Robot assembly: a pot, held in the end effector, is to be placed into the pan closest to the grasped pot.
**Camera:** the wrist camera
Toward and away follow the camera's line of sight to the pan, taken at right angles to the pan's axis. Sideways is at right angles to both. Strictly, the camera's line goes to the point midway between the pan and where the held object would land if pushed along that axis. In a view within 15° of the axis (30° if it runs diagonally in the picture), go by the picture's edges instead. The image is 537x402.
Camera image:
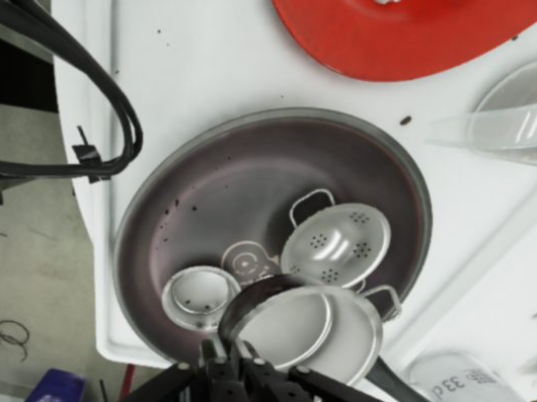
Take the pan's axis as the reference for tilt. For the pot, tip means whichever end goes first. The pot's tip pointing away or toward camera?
away
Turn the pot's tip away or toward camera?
toward
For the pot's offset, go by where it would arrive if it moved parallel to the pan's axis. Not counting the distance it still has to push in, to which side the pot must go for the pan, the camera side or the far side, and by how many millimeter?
To the far side, 18.0 mm.
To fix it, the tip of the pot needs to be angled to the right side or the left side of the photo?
It needs to be angled to the right side.
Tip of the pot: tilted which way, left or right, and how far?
10° to the left
